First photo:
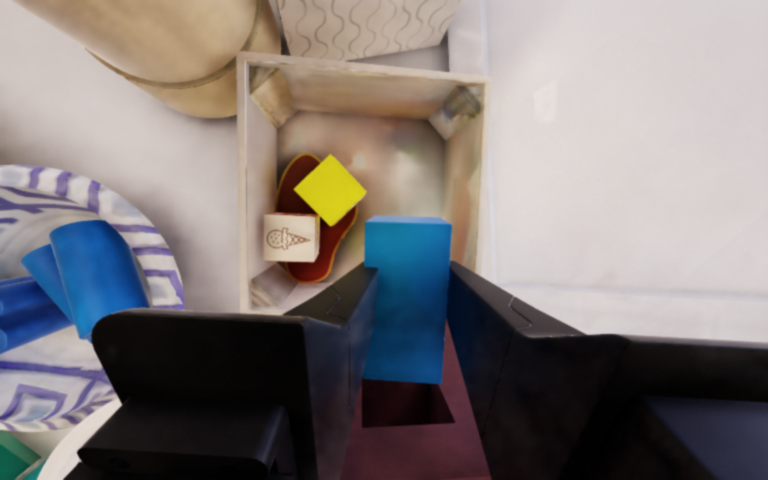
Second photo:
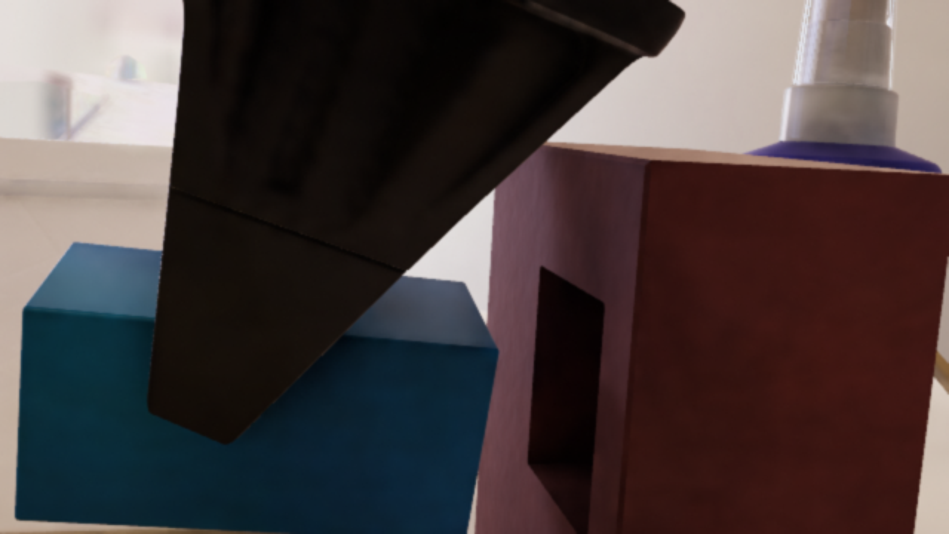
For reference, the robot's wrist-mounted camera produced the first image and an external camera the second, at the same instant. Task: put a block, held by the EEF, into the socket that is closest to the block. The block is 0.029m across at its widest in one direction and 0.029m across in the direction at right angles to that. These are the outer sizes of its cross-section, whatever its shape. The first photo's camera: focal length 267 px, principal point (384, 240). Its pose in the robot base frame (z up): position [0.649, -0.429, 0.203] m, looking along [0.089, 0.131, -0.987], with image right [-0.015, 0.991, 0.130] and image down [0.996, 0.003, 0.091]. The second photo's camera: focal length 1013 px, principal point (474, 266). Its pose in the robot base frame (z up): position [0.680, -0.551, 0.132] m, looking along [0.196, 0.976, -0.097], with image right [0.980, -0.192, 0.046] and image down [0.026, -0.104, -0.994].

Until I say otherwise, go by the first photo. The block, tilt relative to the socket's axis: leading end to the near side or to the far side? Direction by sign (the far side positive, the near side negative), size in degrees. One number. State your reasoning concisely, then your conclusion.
If it were straight, the block would be seen about 61° from end-on
It's seen about 57° from end-on
Its tail end leans 61 - 57 = 4° to the near side, so its leading end points to the far side
Answer: 4
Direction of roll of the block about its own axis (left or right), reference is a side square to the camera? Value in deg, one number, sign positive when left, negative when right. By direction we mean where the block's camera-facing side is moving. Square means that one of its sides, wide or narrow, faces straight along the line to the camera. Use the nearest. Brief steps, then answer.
Across its leading end, its midline runs from (367, 356) to (436, 360)
Square to the camera, that would run from (367, 356) to (436, 361)
So it's rolled about 1° right
Answer: -1
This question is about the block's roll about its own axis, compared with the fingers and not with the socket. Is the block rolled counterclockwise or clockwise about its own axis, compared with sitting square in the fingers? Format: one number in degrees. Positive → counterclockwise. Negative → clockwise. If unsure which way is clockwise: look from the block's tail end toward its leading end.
-3
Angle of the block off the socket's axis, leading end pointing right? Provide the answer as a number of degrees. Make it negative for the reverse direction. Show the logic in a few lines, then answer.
Leading end at (402, 358)
50 mm back along its center line: (406, 241)
If it were straight, that would be at (404, 240)
The difference has a component of 1.9 px right
At about 2.53 px/mm, that's 1.9 / 2.53 = 0.8 mm
Its tail end leans asin(0.8 / 50) = 1° that way, so its leading end points left
Answer: -1
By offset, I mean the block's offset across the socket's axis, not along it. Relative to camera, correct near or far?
Near
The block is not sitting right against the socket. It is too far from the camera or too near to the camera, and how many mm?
Too far from the camera, by 1.6 mm.
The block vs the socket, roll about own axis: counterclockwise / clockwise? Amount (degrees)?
9° clockwise
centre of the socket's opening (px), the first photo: (402, 393)
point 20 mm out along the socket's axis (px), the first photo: (403, 348)
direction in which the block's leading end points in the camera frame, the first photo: [-0.02, 0.99, 0.17]
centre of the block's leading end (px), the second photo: (466, 404)
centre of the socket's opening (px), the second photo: (561, 393)
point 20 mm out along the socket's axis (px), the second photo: (430, 392)
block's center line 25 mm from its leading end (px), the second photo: (295, 391)
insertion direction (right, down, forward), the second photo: [0.98, 0.03, 0.20]
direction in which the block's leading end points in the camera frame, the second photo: [0.97, 0.10, 0.20]
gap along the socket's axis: 14.5 mm
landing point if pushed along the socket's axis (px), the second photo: (560, 404)
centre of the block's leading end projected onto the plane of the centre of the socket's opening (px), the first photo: (401, 391)
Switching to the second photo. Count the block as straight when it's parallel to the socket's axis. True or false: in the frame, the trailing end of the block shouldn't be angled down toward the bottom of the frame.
False
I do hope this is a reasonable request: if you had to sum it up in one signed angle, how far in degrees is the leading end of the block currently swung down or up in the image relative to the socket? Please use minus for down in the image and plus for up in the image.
-4°
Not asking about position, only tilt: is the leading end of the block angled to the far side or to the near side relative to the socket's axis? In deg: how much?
1° to the far side
